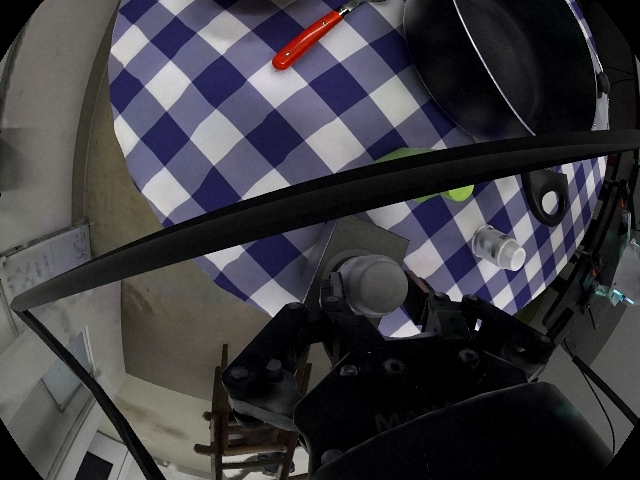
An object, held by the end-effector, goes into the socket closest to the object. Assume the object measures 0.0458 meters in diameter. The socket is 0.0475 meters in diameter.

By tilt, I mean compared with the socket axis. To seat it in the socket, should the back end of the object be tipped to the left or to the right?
right
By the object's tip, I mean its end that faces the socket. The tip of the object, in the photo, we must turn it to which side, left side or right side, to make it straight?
left
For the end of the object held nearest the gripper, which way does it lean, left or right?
left
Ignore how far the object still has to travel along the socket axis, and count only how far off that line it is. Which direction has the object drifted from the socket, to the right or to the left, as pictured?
It has drifted to the right.
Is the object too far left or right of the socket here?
right
